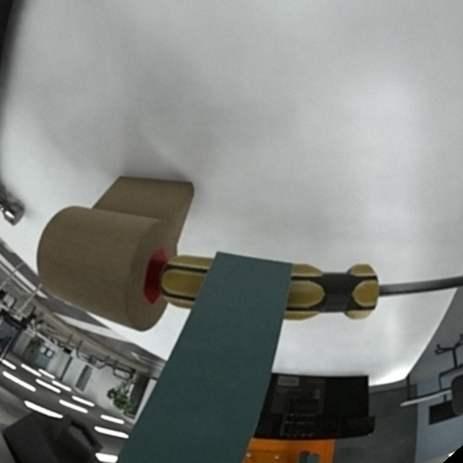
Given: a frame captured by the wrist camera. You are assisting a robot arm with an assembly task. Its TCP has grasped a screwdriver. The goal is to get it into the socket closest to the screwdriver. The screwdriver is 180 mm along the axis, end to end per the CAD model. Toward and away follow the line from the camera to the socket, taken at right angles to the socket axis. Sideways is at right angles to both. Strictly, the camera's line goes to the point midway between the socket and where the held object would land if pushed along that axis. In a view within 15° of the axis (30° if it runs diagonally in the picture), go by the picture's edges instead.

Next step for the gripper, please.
Swing the screwdriver's back end 2° toward the bottom of the picture, pivoting on its leading end. Shift the screwdriver 8 mm to the far side. Then push it straight in.
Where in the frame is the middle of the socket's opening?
(157, 277)
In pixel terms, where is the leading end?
(162, 278)
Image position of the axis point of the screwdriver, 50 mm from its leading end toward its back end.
(295, 292)
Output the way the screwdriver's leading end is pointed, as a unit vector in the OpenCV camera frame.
[-0.97, -0.03, 0.25]
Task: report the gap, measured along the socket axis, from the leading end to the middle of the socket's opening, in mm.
6 mm
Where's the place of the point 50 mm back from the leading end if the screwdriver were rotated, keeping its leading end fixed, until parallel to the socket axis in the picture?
(294, 297)
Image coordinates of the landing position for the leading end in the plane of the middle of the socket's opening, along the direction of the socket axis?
(150, 275)
